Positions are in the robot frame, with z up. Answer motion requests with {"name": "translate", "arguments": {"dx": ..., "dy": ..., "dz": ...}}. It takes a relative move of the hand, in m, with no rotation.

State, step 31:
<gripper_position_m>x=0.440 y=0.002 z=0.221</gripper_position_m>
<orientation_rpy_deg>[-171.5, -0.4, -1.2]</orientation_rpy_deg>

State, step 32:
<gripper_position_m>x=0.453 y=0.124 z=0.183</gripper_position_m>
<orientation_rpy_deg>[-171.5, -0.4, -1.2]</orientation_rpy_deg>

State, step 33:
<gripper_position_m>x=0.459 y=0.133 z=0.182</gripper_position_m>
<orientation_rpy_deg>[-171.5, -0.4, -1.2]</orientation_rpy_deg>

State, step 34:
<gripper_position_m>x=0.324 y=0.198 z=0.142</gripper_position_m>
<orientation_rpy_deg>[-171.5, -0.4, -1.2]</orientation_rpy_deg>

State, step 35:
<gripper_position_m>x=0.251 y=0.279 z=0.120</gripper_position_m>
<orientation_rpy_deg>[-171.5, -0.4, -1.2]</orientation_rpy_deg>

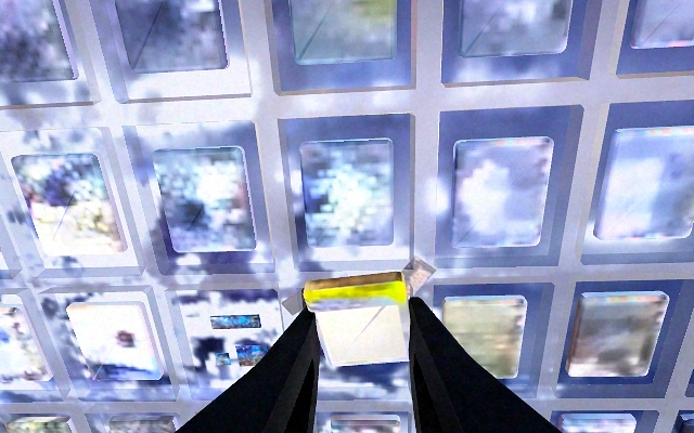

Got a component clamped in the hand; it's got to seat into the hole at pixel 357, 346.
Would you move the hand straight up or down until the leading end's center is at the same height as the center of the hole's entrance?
{"name": "translate", "arguments": {"dx": 0.000, "dy": 0.000, "dz": -0.012}}
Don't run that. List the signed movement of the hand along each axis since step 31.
x=-0.189 y=0.277 z=-0.101
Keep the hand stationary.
{"name": "translate", "arguments": {"dx": 0.000, "dy": 0.000, "dz": 0.000}}
